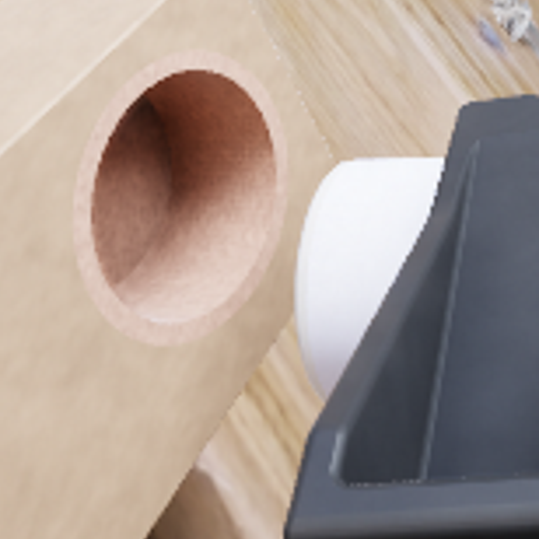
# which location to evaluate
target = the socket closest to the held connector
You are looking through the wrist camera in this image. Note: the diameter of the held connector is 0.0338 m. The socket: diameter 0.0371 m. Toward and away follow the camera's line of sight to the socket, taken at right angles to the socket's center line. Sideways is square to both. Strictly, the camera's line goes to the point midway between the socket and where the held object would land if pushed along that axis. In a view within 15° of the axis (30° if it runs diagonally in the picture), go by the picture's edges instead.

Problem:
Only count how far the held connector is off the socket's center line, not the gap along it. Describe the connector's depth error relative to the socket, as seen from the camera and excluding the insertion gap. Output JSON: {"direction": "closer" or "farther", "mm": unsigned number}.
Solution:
{"direction": "farther", "mm": 11.2}

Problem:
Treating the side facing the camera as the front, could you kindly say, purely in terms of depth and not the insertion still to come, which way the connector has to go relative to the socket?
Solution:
Toward the front

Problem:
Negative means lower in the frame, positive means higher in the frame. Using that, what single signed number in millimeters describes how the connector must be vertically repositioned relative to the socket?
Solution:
+10.4 mm

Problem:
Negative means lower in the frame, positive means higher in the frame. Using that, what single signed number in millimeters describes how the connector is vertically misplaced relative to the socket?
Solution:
-10.4 mm

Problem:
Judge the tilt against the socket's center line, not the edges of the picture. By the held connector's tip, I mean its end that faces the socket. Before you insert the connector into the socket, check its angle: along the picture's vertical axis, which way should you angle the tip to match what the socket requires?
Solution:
Up

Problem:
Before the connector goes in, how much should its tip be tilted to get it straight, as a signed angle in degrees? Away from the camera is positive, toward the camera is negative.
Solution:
+14.7°
